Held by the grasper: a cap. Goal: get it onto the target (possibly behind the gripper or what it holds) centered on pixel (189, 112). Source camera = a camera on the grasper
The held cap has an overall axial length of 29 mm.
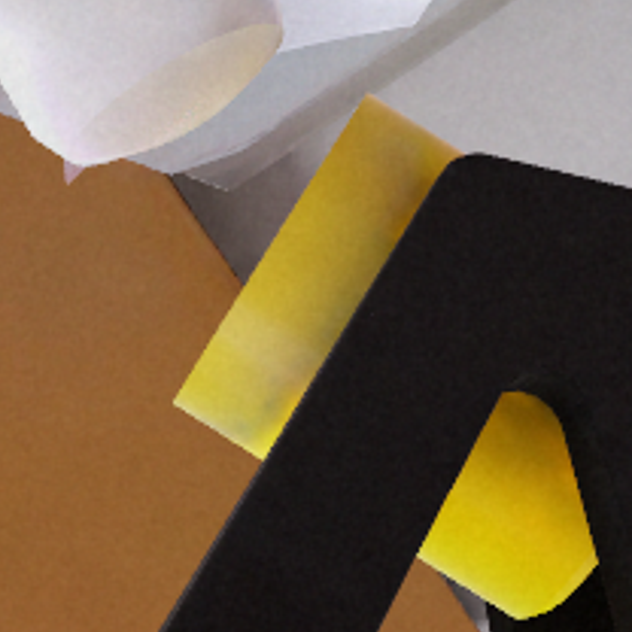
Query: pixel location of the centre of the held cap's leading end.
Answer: (271, 246)

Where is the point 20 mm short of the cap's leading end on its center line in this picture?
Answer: (510, 395)

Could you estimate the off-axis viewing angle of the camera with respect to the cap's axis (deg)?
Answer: 90°

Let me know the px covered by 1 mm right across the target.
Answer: 13.9

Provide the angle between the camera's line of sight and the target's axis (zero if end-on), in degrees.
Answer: 76°

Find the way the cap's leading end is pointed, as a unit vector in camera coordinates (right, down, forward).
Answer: [-0.85, -0.53, 0.01]

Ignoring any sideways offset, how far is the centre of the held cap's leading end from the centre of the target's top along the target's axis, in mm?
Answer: 11.5 mm

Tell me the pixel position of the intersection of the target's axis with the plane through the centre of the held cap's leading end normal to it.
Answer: (273, 245)

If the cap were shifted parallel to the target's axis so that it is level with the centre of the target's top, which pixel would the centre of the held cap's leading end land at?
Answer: (187, 113)

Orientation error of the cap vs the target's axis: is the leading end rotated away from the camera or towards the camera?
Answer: towards

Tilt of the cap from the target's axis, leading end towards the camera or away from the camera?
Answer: towards

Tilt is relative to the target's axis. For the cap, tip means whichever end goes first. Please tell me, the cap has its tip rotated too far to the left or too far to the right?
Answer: Too far to the left.

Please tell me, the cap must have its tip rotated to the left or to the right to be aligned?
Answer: To the right.

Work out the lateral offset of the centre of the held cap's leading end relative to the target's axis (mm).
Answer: 0.2 mm
